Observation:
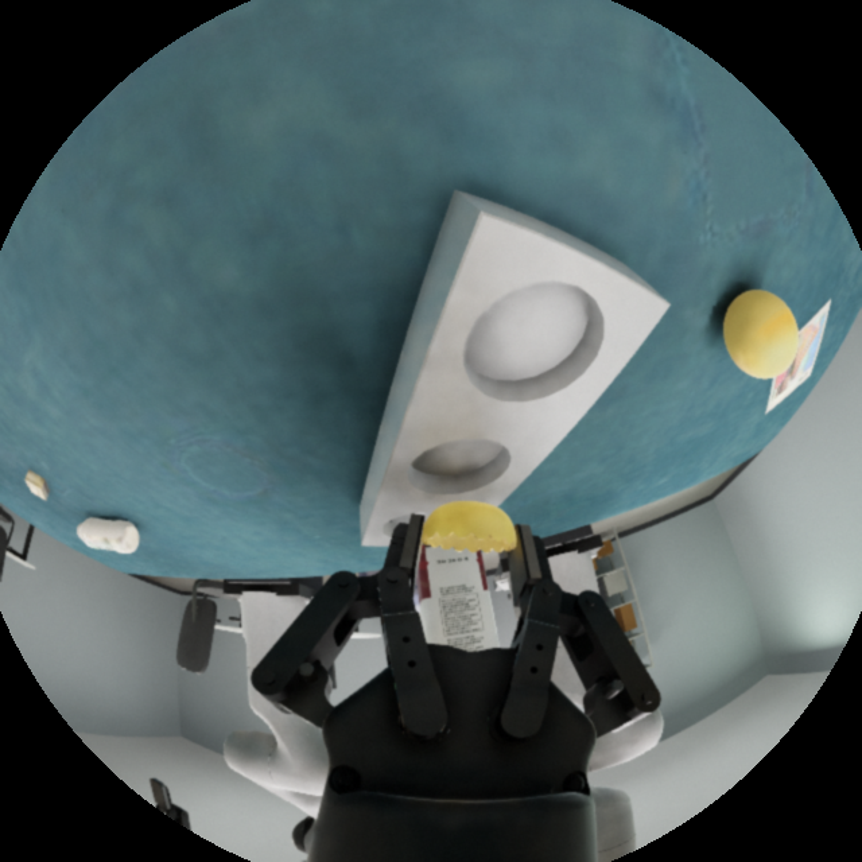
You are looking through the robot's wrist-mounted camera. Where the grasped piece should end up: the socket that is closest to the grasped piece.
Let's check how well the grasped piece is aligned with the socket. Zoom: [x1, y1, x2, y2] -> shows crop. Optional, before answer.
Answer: [320, 400, 510, 590]
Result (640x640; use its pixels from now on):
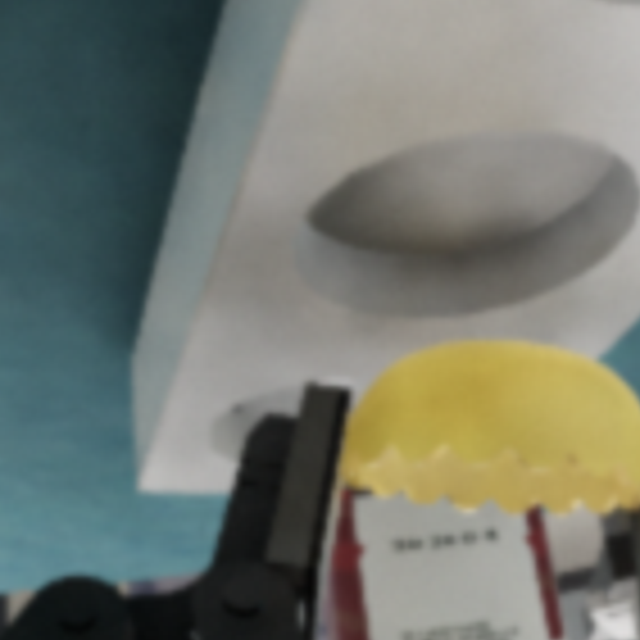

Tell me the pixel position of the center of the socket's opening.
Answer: x=469, y=236

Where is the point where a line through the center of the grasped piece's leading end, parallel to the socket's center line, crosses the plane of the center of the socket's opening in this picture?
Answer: x=493, y=290

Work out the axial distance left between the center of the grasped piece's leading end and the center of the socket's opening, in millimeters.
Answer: 12.6

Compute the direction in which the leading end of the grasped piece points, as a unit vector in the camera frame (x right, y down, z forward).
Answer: [0.11, -0.87, 0.47]

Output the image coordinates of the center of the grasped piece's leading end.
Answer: x=508, y=362

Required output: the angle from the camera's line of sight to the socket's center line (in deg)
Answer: 60

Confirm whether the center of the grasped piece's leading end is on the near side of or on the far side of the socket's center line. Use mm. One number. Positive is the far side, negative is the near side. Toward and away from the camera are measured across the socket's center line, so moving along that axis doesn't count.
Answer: 18.2

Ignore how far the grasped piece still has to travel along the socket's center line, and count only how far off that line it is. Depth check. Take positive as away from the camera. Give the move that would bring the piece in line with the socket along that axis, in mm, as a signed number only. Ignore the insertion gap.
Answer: -18.2

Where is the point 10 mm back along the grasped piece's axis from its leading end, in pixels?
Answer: x=502, y=427

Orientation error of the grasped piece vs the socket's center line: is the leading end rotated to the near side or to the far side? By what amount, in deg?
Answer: 7° to the near side

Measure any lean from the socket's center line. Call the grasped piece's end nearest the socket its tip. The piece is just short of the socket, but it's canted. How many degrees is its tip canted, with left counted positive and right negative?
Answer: -15°
